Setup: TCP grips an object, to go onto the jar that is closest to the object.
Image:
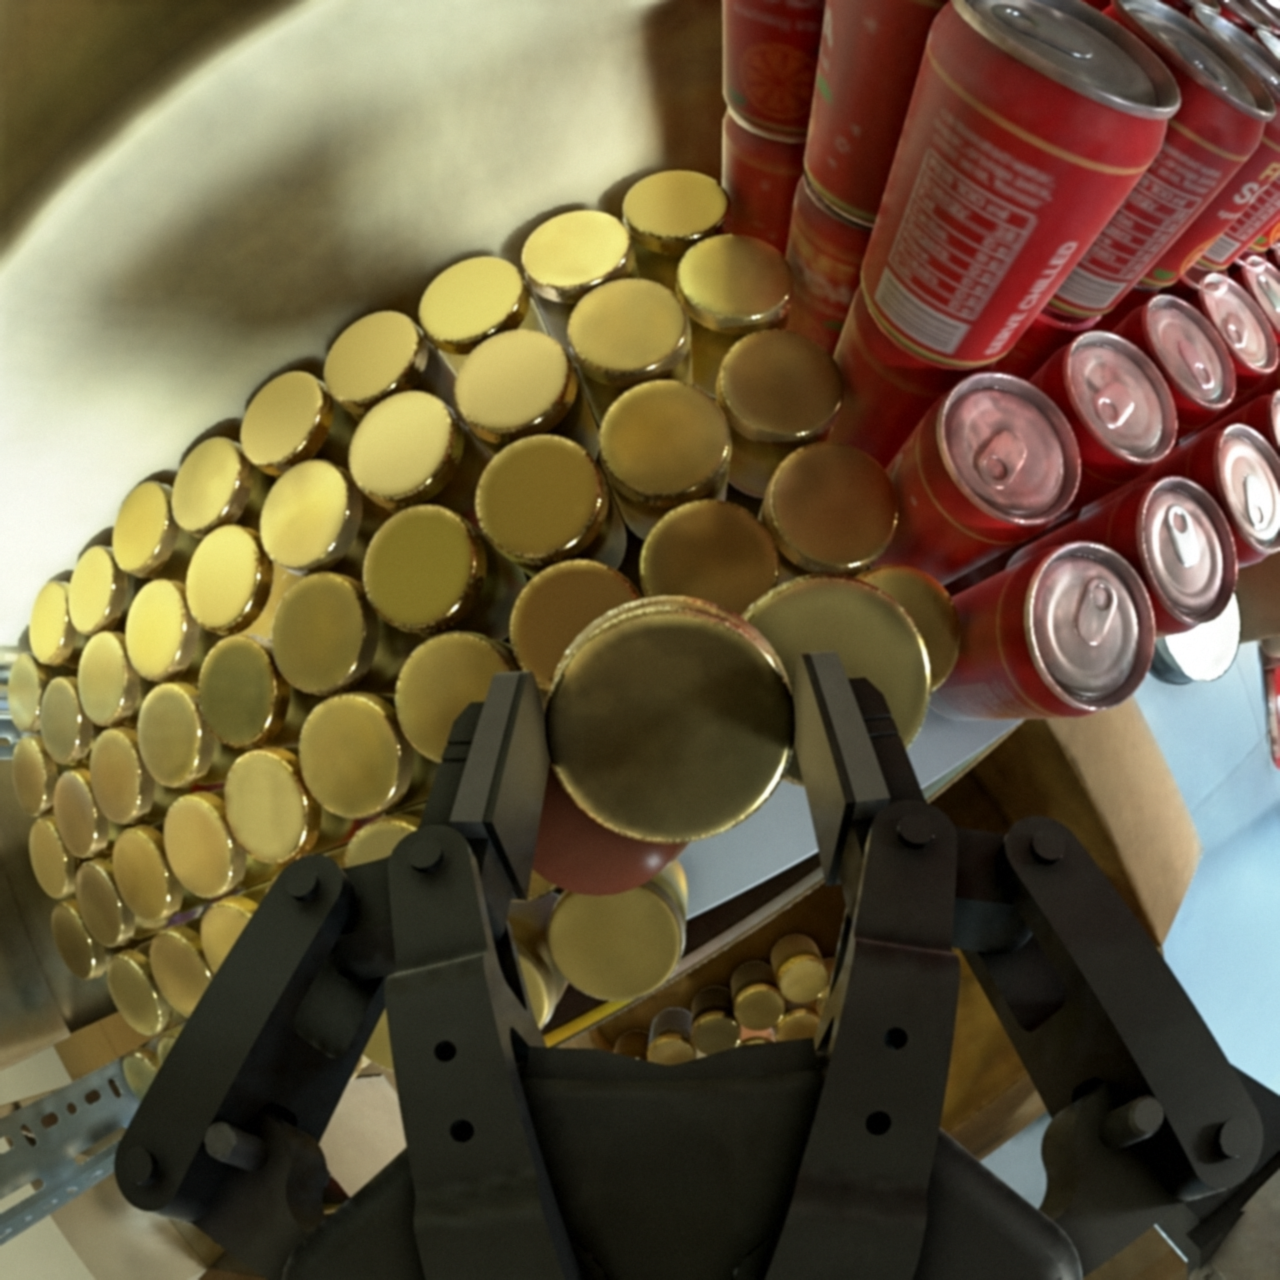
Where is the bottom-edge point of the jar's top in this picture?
(593, 896)
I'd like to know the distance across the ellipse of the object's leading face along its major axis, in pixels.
242 px
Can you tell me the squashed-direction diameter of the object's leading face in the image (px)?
229 px
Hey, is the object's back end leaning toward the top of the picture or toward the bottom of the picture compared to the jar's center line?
down
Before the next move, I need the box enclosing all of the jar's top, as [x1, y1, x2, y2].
[504, 714, 686, 895]
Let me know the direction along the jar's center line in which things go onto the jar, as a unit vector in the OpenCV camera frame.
[0.09, 0.11, 0.99]
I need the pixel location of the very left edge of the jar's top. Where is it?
(502, 803)
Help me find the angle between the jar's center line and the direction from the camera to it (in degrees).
13°
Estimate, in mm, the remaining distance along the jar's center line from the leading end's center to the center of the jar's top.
Can't tell exactly from nearly end-on: probably 3 to 19 mm. A look from the side would help.
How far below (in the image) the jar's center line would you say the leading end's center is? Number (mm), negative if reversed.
-21
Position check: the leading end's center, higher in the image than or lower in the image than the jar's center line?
higher
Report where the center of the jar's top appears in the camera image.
(593, 806)
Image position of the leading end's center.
(670, 717)
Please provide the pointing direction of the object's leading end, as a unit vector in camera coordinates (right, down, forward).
[0.05, -0.20, 0.98]
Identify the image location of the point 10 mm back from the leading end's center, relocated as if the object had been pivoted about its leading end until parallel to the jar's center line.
(667, 718)
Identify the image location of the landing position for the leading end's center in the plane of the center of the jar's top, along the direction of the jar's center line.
(672, 716)
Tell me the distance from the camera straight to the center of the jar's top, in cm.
14.5 cm
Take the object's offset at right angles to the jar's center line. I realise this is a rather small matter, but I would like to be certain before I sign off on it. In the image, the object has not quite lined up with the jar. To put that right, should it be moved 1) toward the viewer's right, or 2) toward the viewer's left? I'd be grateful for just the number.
2
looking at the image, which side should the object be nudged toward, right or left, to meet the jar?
left
